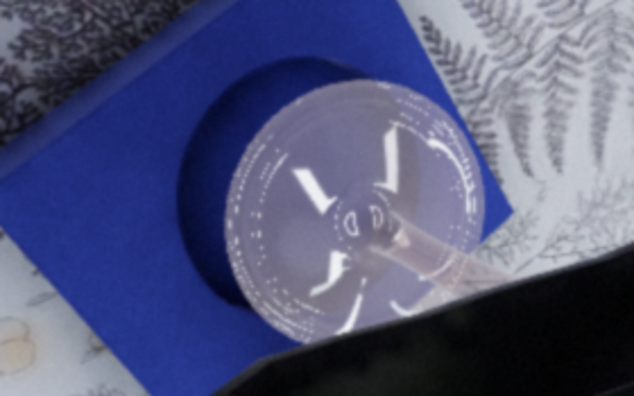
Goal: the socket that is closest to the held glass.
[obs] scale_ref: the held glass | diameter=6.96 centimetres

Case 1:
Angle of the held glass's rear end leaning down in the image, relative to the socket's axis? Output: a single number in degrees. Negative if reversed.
3
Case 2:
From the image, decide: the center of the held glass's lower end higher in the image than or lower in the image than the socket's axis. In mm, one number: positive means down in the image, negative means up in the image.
1.0
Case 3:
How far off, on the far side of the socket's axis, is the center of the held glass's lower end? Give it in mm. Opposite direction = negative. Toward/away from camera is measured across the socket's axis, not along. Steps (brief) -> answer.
Leading end at (358, 217), socket at (306, 192)
Gap along the axis ≈ 14.6 mm
Pushed straight in, it lands at (332, 206)
Its miss has a component of 28.8 px farther from the camera
Scale that way ≈ 3.31 px/mm
Offset = 28.8 / 3.31 = 8.7 mm
Answer: 8.7
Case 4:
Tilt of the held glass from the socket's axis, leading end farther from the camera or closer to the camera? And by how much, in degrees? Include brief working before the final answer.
Leading end at (358, 217)
50 mm back along its center line: (443, 266)
If it were straight, that would be at (473, 264)
The difference has a component of 25.1 px closer to the camera
At about 3.74 px/mm, that's 25.1 / 3.74 = 6.7 mm
Its rear end leans asin(6.7 / 50) = 8° that way, so its leading end points farther from the camera
Answer: 8 degrees farther
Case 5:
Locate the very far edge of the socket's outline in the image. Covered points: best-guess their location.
(409, 233)
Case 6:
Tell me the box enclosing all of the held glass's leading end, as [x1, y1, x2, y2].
[224, 80, 479, 347]
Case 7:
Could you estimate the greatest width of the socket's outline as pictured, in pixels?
269
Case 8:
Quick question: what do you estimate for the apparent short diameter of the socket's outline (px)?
238
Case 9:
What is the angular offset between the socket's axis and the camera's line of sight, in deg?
28
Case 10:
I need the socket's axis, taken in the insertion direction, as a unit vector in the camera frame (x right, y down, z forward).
[-0.52, -0.21, 0.83]
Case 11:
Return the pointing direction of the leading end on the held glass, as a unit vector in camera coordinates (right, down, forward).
[-0.39, -0.22, 0.90]
